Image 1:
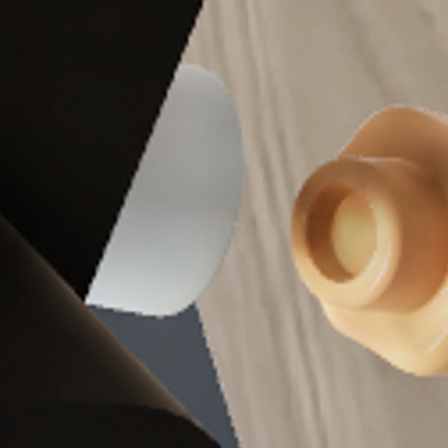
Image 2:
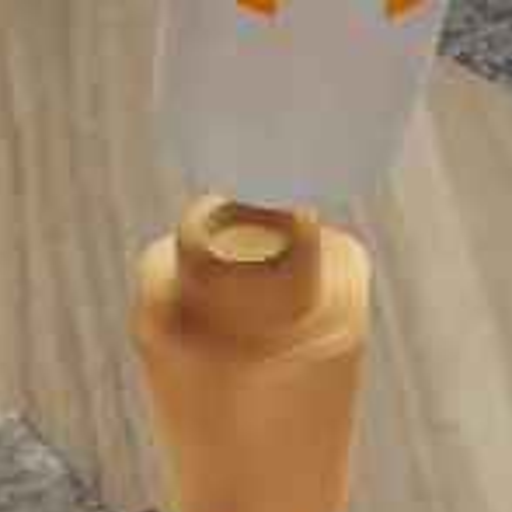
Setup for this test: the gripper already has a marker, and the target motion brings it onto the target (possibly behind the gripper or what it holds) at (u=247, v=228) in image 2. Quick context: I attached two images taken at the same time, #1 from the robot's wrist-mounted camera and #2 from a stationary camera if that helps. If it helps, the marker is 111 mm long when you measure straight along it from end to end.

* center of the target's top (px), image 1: (339, 231)
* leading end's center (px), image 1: (176, 190)
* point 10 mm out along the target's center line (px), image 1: (234, 223)
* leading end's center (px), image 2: (281, 111)
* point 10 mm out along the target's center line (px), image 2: (243, 117)
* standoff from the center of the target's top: 12.5 mm
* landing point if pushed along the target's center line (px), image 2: (283, 252)
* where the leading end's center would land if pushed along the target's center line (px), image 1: (307, 201)

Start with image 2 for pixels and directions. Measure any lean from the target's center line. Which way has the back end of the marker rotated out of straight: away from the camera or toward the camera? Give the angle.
Toward the camera, 8°

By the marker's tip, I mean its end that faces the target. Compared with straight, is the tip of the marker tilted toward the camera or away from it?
The tip is tilted 8° away from the camera.

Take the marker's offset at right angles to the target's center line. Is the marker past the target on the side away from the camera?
No

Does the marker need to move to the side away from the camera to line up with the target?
Yes

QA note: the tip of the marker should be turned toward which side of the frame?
Right

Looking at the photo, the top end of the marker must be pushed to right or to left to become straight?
left

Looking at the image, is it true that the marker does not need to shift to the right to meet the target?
Yes

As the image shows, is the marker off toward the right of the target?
Yes
